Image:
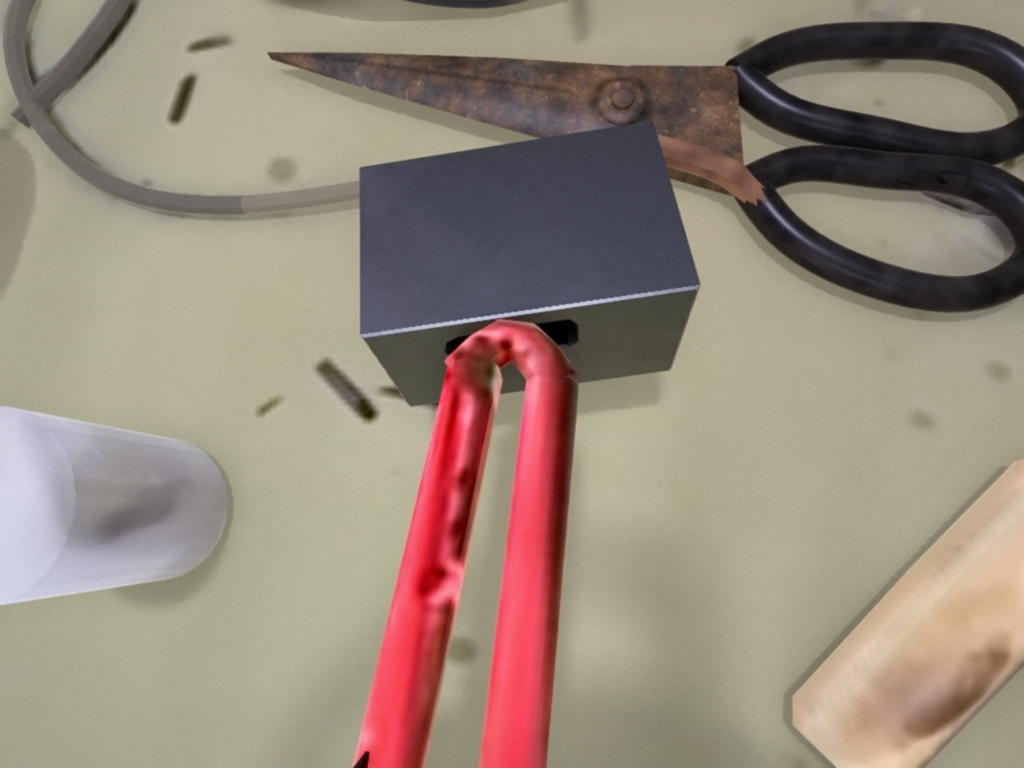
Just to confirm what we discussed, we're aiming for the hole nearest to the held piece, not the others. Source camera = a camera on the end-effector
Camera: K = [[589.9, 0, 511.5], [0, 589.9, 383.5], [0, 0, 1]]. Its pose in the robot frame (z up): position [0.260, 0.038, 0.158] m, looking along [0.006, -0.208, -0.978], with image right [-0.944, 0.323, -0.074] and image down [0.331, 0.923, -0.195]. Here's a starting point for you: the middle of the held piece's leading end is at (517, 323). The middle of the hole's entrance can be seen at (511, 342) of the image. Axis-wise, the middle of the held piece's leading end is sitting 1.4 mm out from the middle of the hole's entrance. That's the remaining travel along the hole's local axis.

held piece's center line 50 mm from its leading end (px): (462, 650)
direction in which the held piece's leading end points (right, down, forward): [0.15, -0.92, 0.37]
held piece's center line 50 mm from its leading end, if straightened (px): (560, 652)
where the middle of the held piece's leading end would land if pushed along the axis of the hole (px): (516, 315)
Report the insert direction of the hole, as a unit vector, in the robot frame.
[-0.19, -0.96, -0.22]
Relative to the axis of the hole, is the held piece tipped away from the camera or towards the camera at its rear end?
away
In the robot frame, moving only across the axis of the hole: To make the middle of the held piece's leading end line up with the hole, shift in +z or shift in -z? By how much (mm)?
-z, 9 mm
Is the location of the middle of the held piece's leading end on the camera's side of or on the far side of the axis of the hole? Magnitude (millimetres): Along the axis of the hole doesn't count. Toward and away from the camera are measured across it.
camera's side, 9 mm
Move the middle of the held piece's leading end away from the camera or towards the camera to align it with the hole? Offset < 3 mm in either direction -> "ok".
away
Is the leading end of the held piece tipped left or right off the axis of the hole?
right
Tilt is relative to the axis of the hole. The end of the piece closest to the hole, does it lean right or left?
It leans right.
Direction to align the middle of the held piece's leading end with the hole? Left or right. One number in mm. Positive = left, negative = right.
1
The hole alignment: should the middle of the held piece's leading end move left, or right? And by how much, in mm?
left, 1 mm
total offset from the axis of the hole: 9 mm
